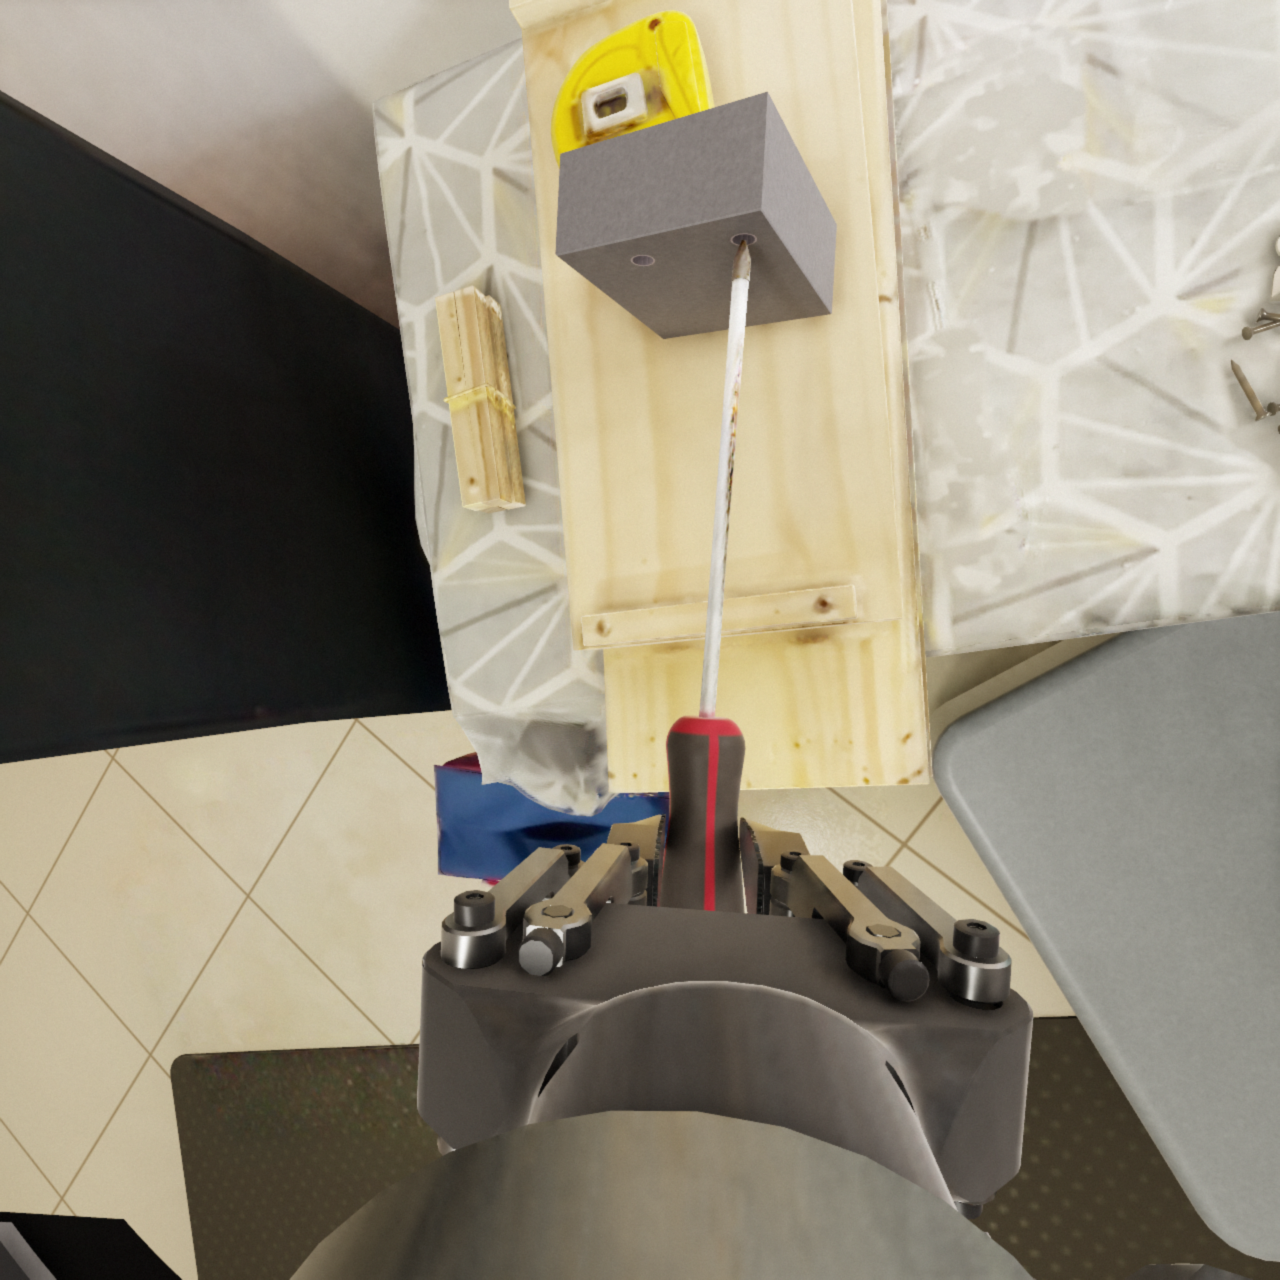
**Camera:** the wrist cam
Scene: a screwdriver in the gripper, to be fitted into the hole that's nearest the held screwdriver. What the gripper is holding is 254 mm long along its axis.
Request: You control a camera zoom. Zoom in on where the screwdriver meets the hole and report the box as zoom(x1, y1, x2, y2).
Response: zoom(700, 230, 830, 360)
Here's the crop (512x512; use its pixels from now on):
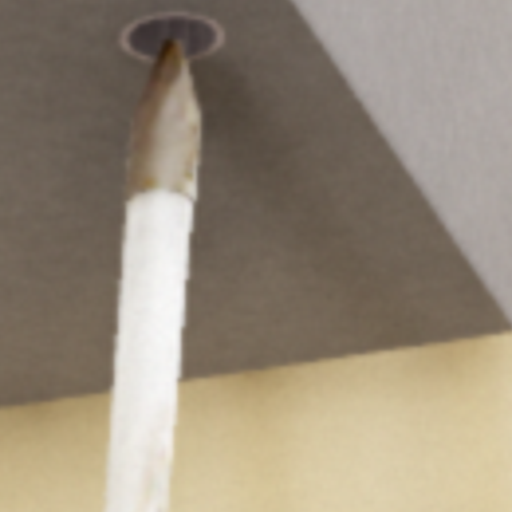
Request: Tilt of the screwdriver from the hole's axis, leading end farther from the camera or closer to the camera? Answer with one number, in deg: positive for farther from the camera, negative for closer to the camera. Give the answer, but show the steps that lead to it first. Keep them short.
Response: If it were straight, the screwdriver would be seen about 63° from end-on
It's seen about 61° from end-on
Its back end leans 63 - 61 = 2° closer to the camera, so its leading end points farther from the camera
=> 2
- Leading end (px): (171, 43)
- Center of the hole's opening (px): (171, 37)
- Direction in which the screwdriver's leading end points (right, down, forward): [0.05, -1.00, 0.03]
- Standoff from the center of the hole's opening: 0.7 mm
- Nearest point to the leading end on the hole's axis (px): (171, 46)
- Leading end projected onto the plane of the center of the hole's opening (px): (171, 35)
